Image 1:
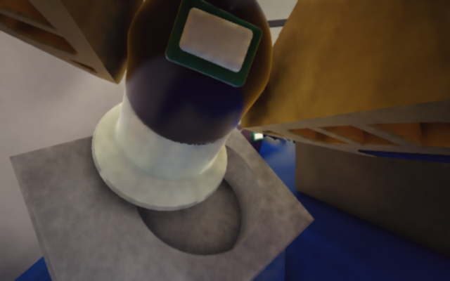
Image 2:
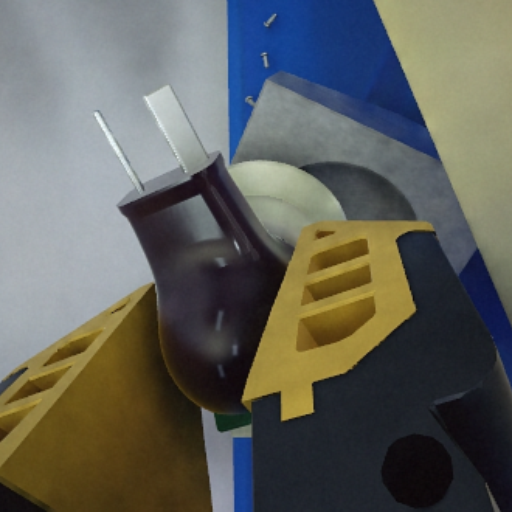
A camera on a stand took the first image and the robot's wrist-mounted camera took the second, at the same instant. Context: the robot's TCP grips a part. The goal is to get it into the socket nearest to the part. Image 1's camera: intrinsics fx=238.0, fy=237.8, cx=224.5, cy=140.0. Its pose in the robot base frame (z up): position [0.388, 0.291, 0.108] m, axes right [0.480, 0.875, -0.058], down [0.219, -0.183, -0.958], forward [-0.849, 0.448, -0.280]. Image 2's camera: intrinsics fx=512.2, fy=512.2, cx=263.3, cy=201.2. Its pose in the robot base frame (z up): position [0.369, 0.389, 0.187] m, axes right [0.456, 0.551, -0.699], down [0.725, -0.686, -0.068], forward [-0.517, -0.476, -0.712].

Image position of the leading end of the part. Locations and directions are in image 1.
(166, 147)

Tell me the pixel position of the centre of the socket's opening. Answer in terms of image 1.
(202, 185)

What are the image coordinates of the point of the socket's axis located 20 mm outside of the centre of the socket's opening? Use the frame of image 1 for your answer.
(219, 154)

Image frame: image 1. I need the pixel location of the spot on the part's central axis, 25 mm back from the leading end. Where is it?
(183, 104)

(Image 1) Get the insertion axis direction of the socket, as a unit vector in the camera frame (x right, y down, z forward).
[-0.34, 0.62, 0.70]

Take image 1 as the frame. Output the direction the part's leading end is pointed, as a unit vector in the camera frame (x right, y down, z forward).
[-0.39, 0.55, 0.74]

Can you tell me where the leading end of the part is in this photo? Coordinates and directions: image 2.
(264, 240)

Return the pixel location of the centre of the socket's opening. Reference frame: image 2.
(332, 244)

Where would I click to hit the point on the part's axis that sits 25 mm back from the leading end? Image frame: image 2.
(252, 286)

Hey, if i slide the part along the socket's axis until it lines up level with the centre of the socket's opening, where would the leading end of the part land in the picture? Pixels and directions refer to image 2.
(267, 234)

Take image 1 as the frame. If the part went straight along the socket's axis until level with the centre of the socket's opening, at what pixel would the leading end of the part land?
(164, 154)

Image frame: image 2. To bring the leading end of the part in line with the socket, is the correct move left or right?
right

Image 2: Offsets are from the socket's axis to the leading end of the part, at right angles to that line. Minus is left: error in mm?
-19 mm

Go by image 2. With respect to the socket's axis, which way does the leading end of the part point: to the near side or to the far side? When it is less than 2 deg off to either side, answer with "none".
none

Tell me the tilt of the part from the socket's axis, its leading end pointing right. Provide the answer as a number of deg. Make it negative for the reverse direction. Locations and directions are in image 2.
-5

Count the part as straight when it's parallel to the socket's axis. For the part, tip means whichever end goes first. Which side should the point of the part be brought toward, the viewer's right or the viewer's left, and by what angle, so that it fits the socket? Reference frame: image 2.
The viewer's right, 5°
